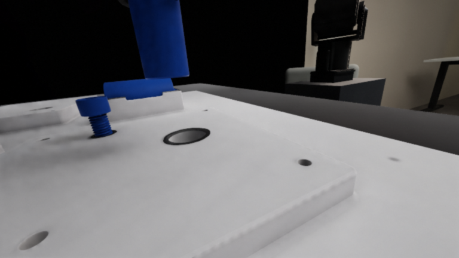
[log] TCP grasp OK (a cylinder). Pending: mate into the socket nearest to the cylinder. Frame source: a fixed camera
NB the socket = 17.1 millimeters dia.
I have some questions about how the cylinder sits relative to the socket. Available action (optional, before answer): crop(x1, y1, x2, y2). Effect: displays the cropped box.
crop(60, 0, 310, 250)
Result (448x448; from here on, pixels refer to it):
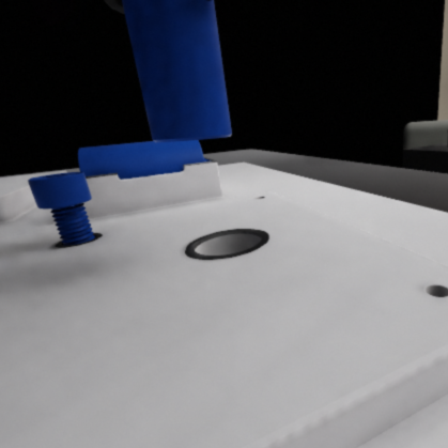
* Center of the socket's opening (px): (228, 242)
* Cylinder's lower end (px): (194, 139)
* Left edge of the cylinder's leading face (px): (153, 142)
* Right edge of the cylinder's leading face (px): (232, 136)
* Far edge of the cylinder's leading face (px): (194, 138)
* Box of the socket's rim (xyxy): [193, 230, 261, 255]
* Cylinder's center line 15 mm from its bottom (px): (180, 60)
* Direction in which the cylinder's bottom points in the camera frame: [0.07, 0.94, 0.33]
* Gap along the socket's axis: 26 mm
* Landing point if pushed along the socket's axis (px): (215, 250)
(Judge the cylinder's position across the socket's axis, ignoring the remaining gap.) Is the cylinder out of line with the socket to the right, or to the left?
left
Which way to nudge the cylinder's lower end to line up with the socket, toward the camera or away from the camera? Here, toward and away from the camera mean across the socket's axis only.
Away
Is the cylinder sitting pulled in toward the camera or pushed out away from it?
Pulled in toward the camera, 4 mm.
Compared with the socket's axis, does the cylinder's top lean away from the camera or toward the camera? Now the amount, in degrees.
Toward, 1 deg
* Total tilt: 1 deg
